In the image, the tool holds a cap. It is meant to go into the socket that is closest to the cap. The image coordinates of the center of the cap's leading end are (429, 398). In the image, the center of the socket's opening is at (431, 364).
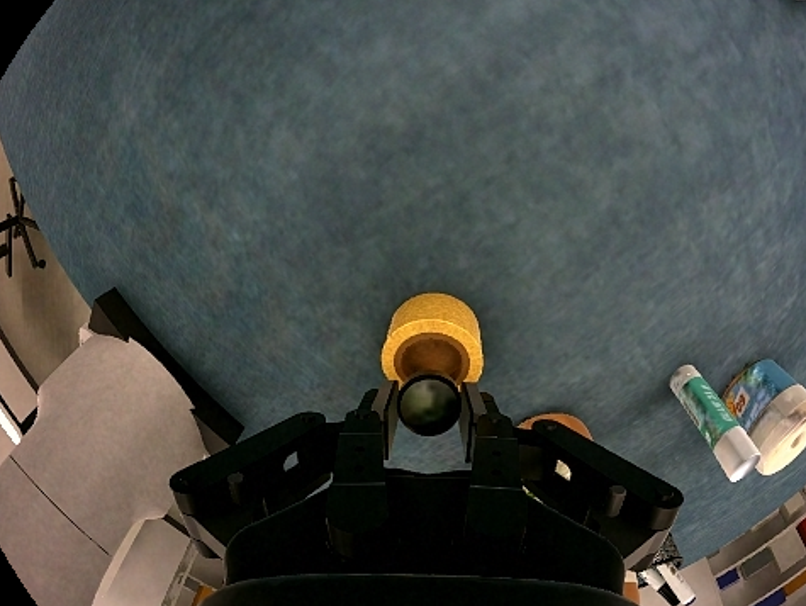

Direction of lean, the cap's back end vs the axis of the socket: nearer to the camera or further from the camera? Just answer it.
nearer
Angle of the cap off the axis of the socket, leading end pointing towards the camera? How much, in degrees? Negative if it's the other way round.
-27
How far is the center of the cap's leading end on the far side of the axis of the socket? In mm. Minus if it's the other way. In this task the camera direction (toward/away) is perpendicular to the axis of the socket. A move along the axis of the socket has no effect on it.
9
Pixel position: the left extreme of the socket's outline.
(400, 361)
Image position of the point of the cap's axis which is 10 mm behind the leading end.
(428, 403)
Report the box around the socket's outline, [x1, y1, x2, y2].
[400, 338, 462, 388]
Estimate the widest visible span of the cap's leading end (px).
61 px
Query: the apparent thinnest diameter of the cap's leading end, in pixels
58 px
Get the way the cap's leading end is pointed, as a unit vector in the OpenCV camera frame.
[0.02, -0.01, 1.00]
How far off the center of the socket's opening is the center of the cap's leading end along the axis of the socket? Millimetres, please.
16 mm
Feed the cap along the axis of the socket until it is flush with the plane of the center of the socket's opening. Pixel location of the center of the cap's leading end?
(431, 378)
